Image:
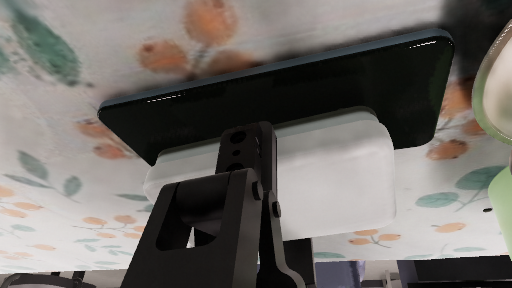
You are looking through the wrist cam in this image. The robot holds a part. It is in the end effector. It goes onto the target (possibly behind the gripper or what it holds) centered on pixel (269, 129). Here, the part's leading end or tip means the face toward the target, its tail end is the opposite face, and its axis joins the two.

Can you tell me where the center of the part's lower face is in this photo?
(272, 171)
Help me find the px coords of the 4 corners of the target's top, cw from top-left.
(87, 112), (461, 33), (433, 145), (166, 181)
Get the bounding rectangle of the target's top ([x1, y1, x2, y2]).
[87, 33, 461, 181]
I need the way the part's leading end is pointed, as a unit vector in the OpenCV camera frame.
[0.03, -0.69, 0.72]
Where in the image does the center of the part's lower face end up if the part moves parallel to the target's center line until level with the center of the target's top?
(272, 141)
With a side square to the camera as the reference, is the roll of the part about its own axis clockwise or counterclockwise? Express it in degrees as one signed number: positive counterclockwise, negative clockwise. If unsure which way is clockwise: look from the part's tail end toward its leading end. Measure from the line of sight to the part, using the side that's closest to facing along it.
15.9
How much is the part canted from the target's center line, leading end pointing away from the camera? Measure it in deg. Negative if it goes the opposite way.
12.0
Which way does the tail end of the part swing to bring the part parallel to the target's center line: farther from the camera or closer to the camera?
Farther
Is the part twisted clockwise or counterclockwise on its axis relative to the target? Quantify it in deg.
Counterclockwise, 1.3 degrees
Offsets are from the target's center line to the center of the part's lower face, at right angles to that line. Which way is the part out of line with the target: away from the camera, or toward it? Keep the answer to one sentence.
It is out of line away from the camera.
